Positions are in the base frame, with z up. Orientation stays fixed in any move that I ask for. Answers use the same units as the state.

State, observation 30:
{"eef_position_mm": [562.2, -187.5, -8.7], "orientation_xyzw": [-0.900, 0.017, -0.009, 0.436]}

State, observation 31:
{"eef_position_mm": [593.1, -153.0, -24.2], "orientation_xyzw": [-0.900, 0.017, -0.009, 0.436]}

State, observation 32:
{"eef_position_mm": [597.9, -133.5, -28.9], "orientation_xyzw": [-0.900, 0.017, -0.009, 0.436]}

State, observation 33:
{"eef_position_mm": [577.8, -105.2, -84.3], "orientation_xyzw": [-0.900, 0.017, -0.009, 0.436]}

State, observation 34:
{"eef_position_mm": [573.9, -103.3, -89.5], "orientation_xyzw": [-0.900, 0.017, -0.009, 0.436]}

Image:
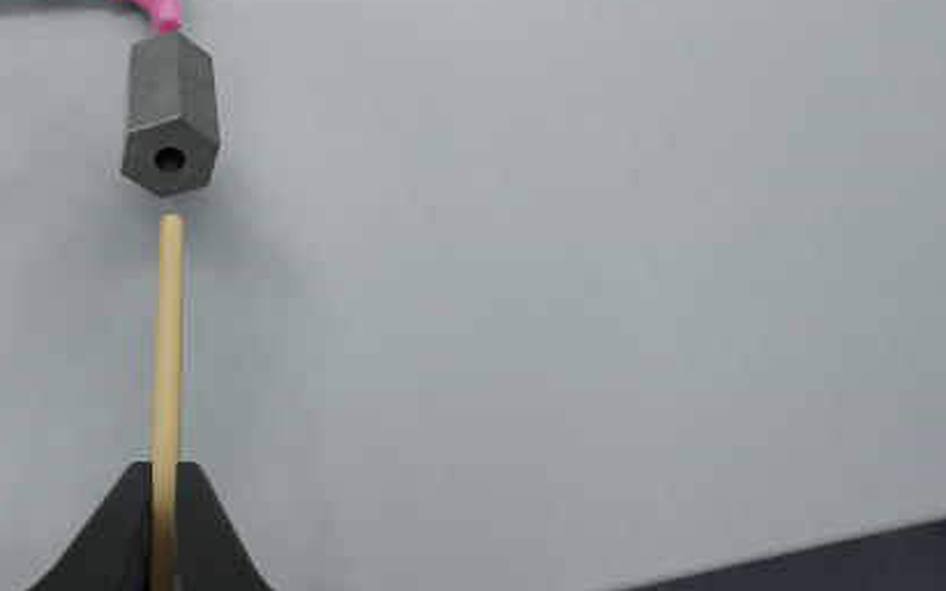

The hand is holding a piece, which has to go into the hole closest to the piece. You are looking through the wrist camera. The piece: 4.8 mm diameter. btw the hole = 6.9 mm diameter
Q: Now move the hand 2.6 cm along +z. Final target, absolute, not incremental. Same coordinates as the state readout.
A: [573.9, -103.3, -63.5]
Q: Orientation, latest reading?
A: [-0.900, 0.017, -0.009, 0.436]
